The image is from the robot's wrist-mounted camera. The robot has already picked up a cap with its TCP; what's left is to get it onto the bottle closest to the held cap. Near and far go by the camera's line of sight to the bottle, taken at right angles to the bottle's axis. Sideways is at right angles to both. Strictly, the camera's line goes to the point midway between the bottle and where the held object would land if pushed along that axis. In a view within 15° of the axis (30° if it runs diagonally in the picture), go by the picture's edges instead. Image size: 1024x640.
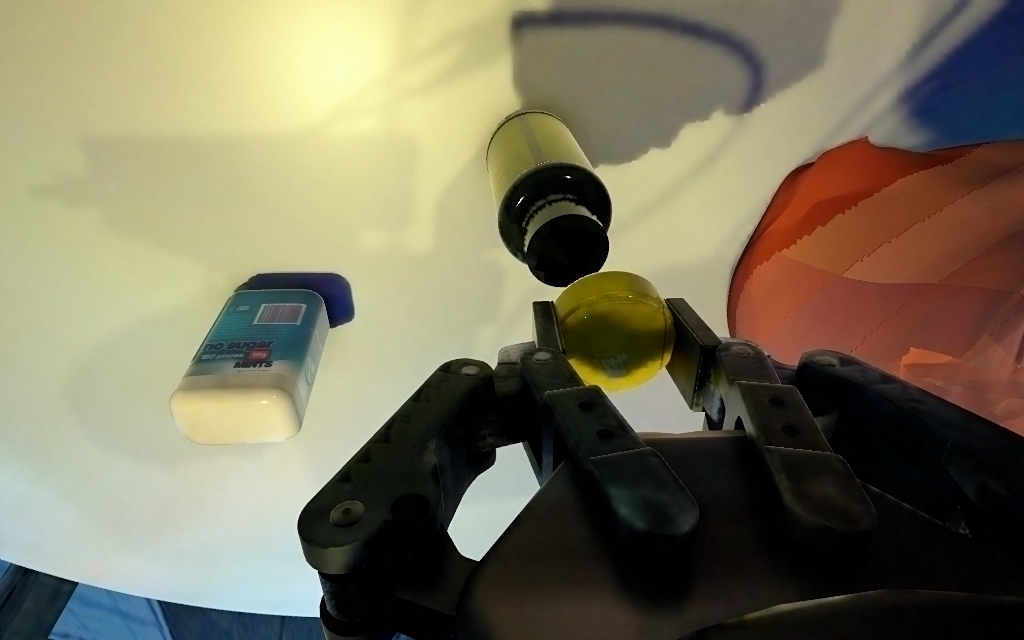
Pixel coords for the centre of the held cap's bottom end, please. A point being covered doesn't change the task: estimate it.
[605, 318]
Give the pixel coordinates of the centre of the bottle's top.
[567, 252]
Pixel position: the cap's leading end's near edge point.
[588, 274]
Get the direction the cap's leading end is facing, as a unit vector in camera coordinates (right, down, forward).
[-0.03, -0.64, 0.77]
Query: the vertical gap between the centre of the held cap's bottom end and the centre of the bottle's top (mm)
33.0 mm
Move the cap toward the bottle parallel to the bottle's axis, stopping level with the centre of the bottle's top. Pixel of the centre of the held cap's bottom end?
[584, 267]
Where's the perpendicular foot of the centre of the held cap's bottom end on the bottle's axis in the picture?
[586, 302]
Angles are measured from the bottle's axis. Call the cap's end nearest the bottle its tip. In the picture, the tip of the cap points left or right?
right
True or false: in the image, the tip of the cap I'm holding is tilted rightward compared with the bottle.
True
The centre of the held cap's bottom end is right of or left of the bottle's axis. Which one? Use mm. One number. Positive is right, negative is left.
3.9
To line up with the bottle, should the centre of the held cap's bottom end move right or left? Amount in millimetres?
Left, 3.9 mm
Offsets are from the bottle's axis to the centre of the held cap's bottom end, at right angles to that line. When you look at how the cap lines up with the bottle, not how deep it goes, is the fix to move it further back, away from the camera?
No
